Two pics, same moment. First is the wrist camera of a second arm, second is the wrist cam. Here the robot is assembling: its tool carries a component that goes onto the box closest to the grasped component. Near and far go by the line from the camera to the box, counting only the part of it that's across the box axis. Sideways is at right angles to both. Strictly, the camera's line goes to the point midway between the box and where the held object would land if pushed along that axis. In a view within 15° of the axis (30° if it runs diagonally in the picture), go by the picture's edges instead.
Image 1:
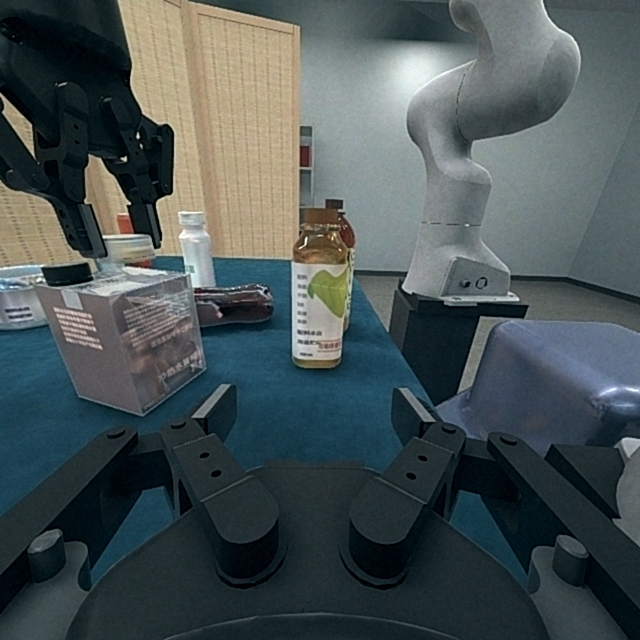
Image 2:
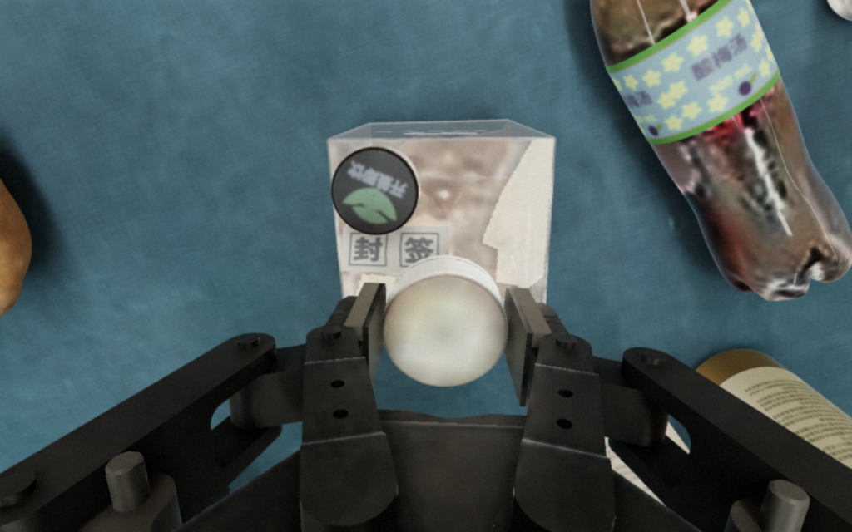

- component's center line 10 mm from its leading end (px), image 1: (124, 247)
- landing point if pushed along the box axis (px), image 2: (442, 289)
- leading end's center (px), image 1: (128, 259)

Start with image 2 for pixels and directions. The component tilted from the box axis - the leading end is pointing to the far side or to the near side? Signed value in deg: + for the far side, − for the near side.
1.2
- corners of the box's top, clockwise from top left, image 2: (325, 138), (558, 131), (544, 342), (346, 346)
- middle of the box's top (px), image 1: (119, 278)
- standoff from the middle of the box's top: 18 mm
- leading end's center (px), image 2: (443, 309)

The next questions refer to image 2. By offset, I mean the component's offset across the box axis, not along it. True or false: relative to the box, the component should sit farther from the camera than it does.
False

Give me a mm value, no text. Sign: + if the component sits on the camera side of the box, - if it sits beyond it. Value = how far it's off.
-17
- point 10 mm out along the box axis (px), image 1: (116, 267)
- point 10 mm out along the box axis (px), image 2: (443, 257)
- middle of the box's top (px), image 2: (443, 248)
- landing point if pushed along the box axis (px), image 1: (133, 280)
